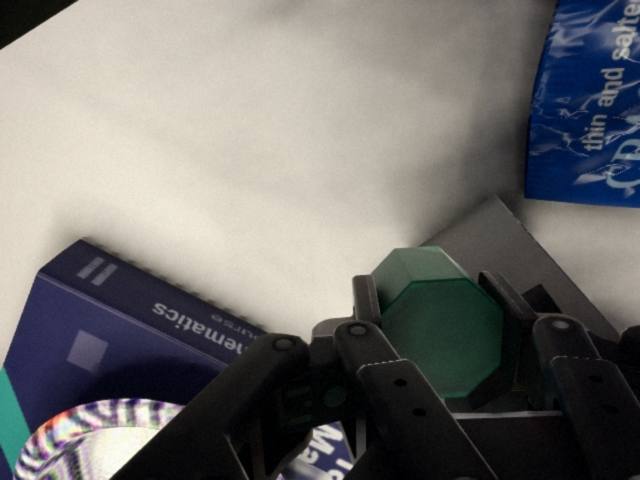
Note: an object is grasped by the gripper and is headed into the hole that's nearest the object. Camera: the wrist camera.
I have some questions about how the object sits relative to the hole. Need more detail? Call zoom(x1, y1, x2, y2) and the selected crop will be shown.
zoom(260, 140, 600, 480)
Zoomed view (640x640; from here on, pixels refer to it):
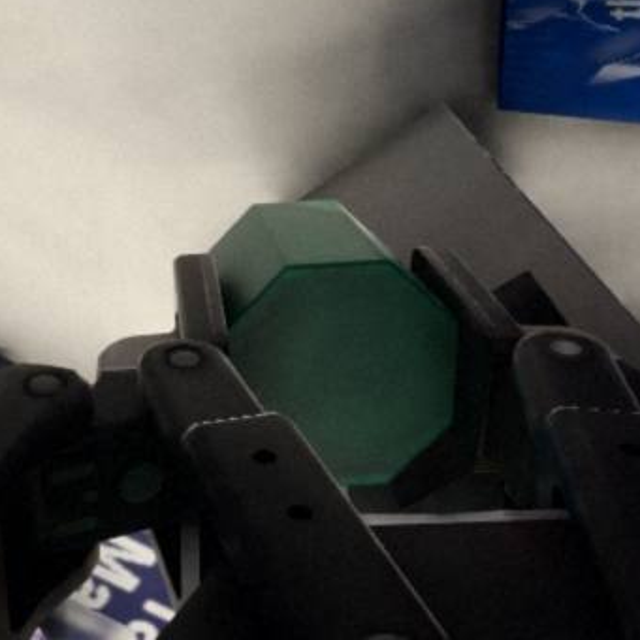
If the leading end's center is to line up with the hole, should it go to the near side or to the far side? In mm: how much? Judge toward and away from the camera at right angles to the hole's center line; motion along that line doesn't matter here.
far side, 3.7 mm
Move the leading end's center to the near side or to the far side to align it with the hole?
far side
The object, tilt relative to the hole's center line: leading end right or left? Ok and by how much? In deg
right, 9.8 degrees
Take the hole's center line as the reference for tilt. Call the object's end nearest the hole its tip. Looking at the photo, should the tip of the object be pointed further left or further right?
It should be pointed further left.
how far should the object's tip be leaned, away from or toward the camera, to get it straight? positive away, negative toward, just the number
+5.4°
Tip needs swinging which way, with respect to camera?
Away from the camera.
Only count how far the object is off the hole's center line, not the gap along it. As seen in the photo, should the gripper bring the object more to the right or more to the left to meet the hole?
It should bring it more to the right.
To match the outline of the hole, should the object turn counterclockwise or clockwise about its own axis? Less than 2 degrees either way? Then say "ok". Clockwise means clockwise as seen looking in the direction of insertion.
clockwise
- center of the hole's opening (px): (469, 380)
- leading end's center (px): (390, 396)
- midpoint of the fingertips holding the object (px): (308, 297)
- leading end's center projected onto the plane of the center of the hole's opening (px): (419, 432)
